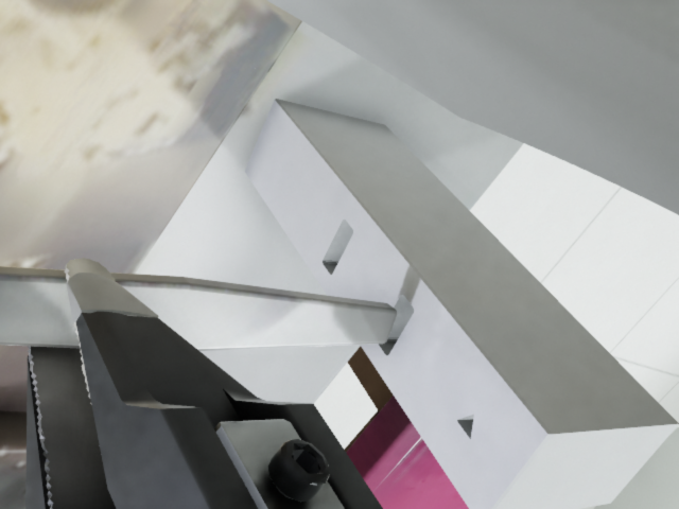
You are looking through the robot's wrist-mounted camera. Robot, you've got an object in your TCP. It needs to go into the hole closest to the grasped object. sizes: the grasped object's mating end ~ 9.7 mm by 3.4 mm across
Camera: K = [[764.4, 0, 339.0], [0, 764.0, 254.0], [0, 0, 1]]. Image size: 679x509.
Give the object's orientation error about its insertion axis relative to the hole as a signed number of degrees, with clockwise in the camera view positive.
-15°
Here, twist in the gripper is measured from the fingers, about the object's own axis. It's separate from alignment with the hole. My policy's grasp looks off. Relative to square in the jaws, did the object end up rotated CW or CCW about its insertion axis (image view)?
CCW
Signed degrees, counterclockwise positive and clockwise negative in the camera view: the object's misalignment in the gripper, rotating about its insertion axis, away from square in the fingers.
17°
